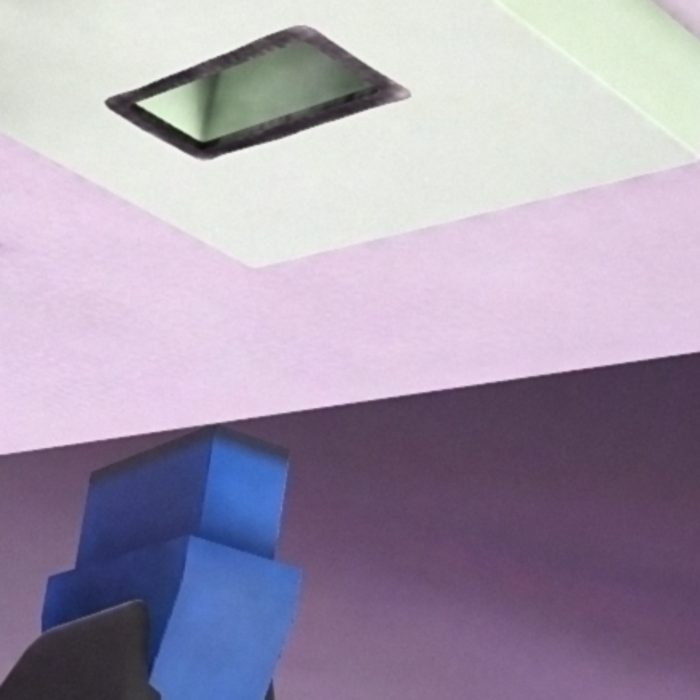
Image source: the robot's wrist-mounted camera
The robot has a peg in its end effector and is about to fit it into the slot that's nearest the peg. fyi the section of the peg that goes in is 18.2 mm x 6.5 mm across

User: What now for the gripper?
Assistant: Tilt the peg's rear end 2.1° to the left and 2.2° away from the viewer, pivoting on its leading end. Turn it 11.3° clockwise, as seen from its rear end. Then push it straight in.
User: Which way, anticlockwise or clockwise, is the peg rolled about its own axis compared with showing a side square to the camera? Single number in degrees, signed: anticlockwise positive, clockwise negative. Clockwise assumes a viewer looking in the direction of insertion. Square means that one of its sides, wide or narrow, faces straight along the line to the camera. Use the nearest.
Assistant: -28.9
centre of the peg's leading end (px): (185, 461)
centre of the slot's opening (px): (248, 99)
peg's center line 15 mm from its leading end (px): (155, 656)
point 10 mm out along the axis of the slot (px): (225, 218)
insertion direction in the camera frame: [0.19, -0.96, 0.18]
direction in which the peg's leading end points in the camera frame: [0.16, -0.96, 0.22]
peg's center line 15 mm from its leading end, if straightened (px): (147, 656)
